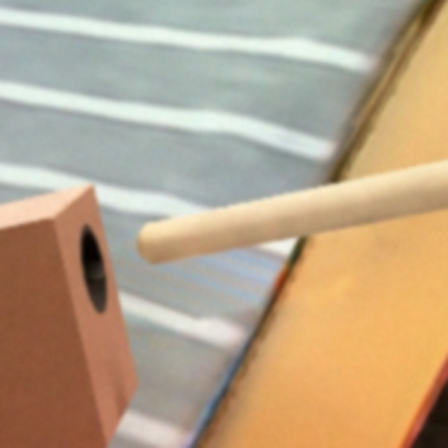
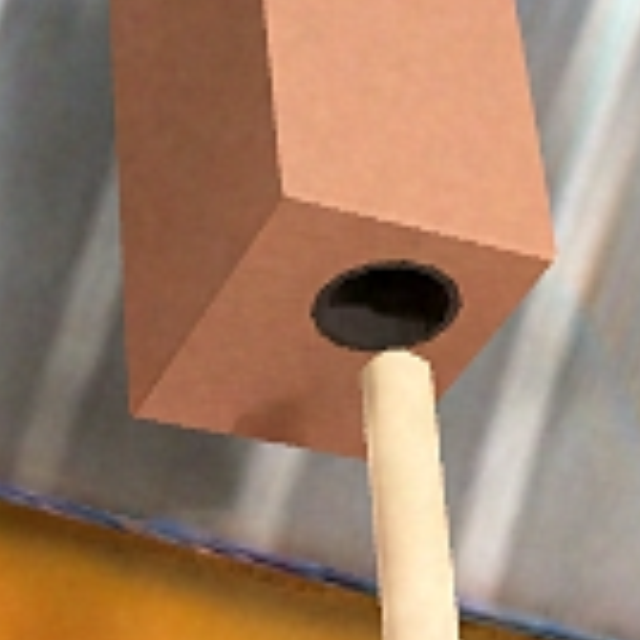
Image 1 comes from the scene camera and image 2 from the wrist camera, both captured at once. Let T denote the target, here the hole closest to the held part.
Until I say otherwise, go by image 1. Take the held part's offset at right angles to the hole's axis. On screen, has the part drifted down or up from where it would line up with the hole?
Up
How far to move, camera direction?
1.2 mm away from the camera.
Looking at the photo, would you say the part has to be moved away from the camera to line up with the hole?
Yes
